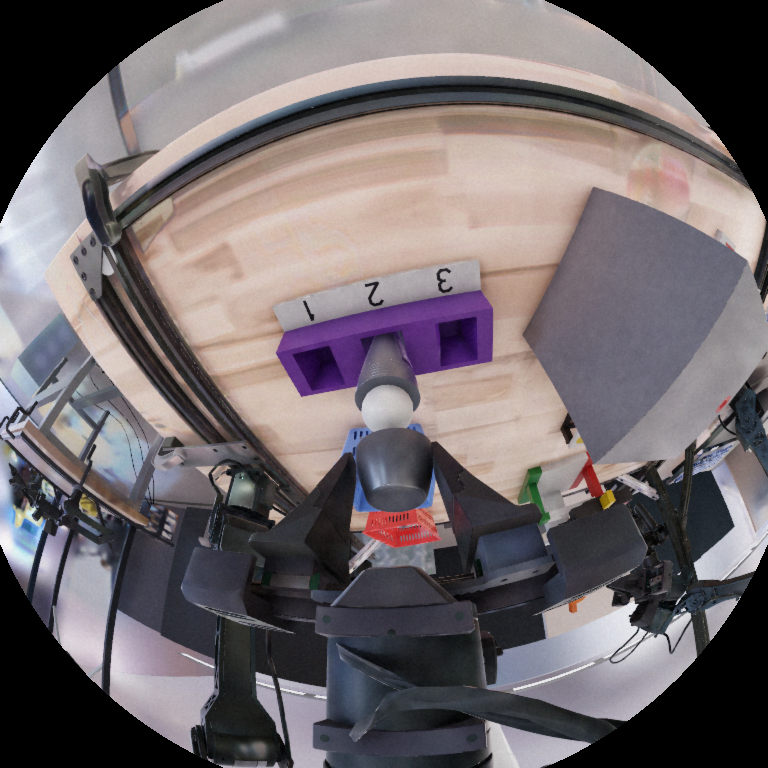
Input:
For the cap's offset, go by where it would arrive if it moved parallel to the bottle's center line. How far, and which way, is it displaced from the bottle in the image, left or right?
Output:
3 mm right

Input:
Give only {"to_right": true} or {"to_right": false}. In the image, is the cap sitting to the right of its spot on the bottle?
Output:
{"to_right": true}

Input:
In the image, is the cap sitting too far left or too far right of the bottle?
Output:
Right

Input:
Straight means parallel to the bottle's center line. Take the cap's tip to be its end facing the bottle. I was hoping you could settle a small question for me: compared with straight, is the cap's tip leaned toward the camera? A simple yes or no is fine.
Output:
No
